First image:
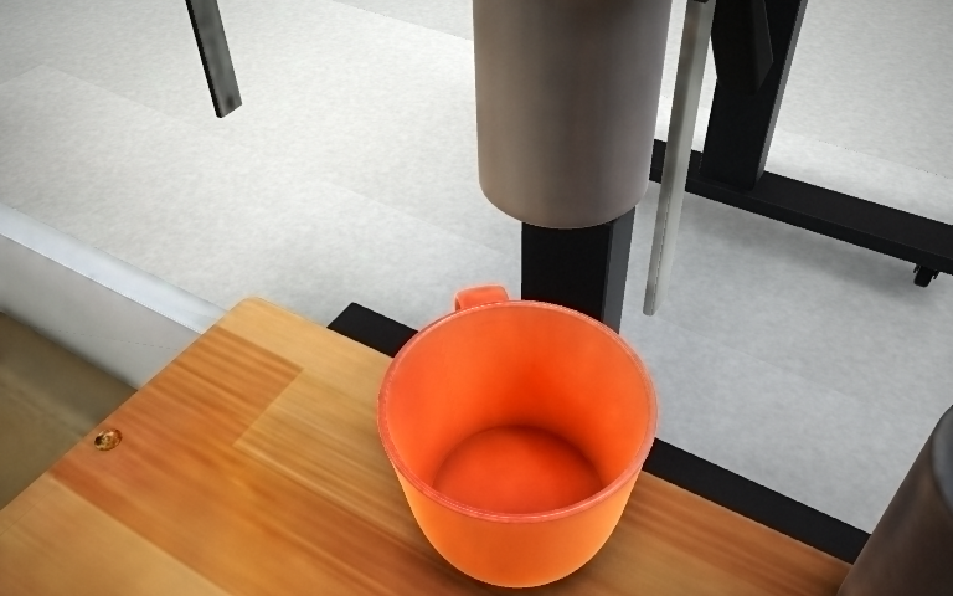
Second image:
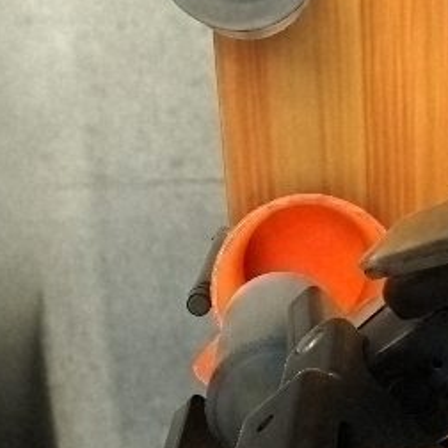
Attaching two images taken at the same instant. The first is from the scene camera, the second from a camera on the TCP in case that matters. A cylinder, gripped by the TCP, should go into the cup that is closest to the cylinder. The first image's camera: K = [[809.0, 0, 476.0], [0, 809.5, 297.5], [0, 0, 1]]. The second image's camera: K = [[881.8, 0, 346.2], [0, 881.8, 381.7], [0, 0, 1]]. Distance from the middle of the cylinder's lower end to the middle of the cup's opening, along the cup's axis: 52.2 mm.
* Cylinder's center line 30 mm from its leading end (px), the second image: (281, 369)
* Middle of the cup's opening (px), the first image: (516, 396)
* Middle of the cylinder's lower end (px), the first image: (562, 177)
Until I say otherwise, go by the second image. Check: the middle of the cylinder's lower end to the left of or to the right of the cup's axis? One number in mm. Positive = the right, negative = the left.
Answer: -8.3
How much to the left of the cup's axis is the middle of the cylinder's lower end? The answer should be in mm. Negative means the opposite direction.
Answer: 8.3
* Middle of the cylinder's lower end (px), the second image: (282, 329)
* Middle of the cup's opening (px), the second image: (309, 293)
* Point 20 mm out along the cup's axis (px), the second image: (312, 310)
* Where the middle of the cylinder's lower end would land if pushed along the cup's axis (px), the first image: (552, 378)
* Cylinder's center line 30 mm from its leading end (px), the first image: (570, 3)
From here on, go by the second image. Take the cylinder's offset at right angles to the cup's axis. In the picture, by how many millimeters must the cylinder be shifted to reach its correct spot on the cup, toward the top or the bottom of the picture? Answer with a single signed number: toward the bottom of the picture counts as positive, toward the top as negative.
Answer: +4.0 mm
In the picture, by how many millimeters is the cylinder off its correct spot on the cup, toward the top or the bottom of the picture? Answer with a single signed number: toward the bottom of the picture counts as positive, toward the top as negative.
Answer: -4.0 mm
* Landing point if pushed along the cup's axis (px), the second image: (281, 280)
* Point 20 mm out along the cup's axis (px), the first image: (516, 331)
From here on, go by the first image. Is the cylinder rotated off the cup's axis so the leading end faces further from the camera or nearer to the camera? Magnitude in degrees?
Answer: Nearer, 1°
